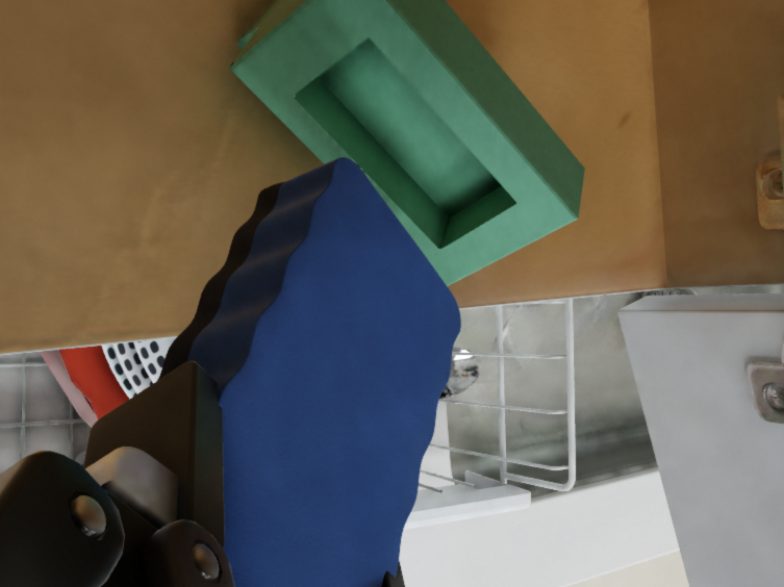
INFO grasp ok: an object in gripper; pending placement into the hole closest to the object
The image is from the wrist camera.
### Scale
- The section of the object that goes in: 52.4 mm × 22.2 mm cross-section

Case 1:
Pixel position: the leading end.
[371, 246]
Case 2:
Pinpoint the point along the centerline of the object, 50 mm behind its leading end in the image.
[303, 413]
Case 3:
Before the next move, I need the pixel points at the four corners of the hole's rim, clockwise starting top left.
[291, 96], [368, 36], [519, 205], [439, 249]
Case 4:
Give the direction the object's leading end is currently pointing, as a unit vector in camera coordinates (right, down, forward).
[0.24, -0.67, 0.70]
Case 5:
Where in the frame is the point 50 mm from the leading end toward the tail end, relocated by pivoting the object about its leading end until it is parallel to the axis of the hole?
[307, 411]
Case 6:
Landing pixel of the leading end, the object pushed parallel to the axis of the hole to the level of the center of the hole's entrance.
[403, 163]
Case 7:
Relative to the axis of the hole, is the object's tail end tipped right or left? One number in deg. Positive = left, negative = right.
1
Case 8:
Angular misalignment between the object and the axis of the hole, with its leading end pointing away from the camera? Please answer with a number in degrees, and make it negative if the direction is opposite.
-1
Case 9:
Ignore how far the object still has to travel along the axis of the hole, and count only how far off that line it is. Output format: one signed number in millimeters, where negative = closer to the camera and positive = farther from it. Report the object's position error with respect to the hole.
3.9
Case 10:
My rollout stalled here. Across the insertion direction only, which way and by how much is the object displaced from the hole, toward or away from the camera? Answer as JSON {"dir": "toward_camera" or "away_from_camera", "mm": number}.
{"dir": "away_from_camera", "mm": 3.9}
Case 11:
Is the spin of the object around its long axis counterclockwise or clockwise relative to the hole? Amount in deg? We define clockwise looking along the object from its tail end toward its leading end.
Clockwise, 10 degrees
